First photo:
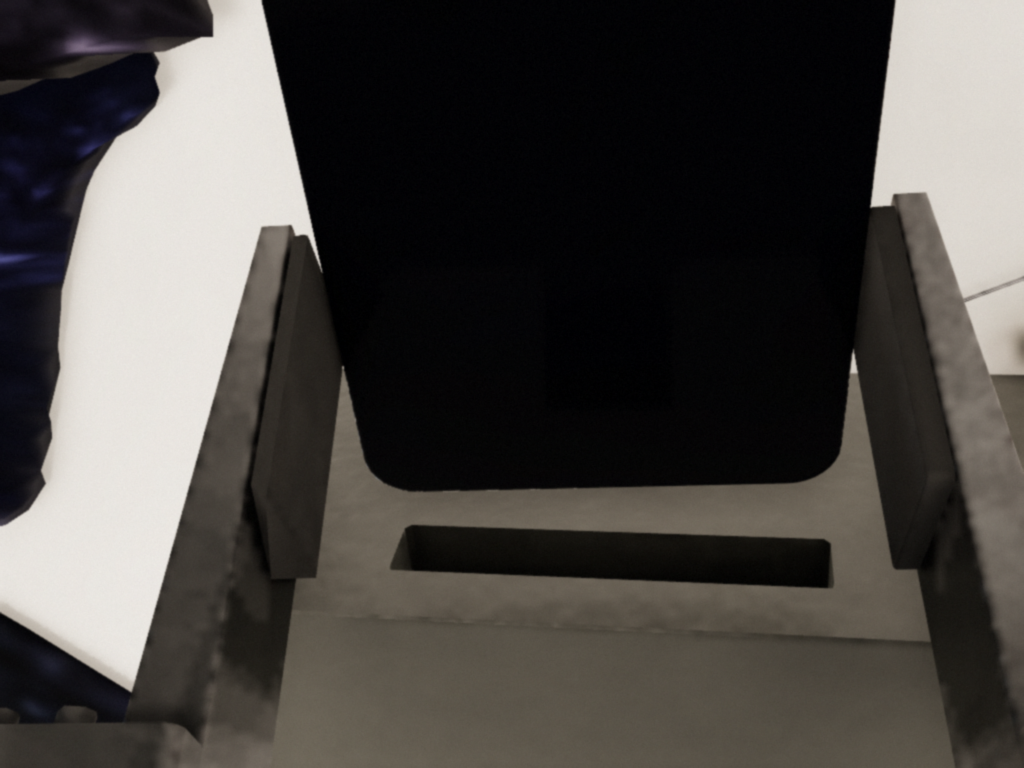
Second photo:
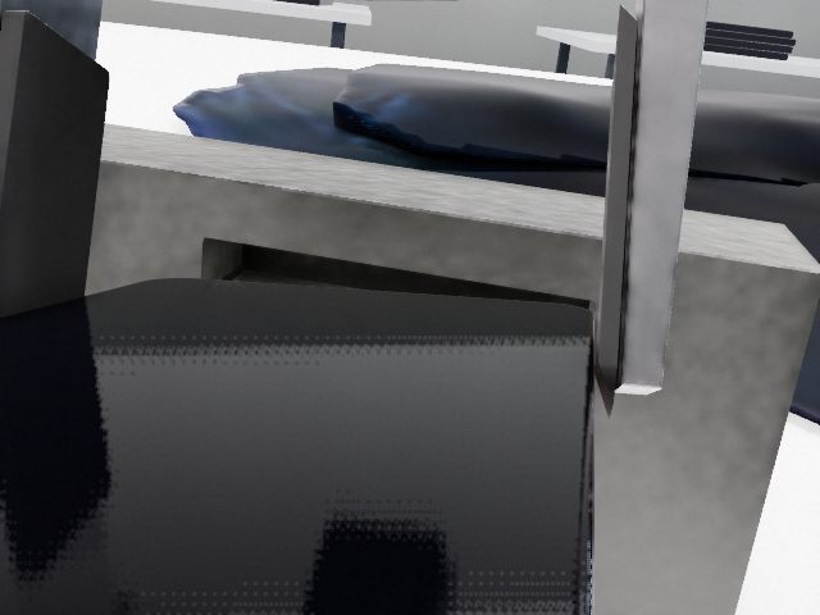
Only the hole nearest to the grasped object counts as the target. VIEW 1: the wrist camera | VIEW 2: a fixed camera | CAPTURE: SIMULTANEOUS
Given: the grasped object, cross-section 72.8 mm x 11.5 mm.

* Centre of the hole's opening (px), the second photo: x=390, y=300
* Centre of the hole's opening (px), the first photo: x=607, y=554
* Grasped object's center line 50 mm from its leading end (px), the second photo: x=266, y=395
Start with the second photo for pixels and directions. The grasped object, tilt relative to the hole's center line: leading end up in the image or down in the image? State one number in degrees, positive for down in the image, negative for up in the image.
+9
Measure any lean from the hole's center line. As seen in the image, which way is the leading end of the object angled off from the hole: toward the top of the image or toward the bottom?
bottom
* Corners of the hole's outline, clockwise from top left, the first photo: x=406, y=524, x=830, y=539, x=834, y=588, x=388, y=569
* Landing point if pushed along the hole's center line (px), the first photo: x=606, y=562
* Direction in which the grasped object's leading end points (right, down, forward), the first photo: [0.08, 0.77, 0.63]
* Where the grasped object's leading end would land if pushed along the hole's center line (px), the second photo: x=391, y=290
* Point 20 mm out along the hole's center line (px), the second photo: x=366, y=335
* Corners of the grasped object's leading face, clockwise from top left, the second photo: x=178, y=276, x=575, y=303, x=570, y=375, x=177, y=342
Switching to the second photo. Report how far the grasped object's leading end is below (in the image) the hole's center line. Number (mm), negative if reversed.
-2.0
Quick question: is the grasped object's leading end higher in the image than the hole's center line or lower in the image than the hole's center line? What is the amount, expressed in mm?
Higher, 2.0 mm
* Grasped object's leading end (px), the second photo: x=367, y=324
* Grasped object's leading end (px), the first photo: x=599, y=464
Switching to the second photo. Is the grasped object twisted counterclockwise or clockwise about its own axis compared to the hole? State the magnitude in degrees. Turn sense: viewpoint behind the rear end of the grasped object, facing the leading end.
Counterclockwise, 6°
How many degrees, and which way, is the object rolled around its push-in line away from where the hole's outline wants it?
6° counterclockwise.
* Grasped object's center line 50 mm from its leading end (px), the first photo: x=585, y=191
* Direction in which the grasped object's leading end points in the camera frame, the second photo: [0.19, -0.15, 0.97]
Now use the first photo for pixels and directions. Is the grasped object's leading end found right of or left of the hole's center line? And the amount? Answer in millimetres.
Left, 0.3 mm
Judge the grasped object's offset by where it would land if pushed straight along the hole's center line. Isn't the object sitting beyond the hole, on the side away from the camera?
No
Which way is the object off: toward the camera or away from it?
Toward the camera, 2.0 mm.
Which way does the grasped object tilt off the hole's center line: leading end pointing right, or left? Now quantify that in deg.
0°
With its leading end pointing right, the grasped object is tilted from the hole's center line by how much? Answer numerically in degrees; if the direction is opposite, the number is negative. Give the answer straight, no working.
0
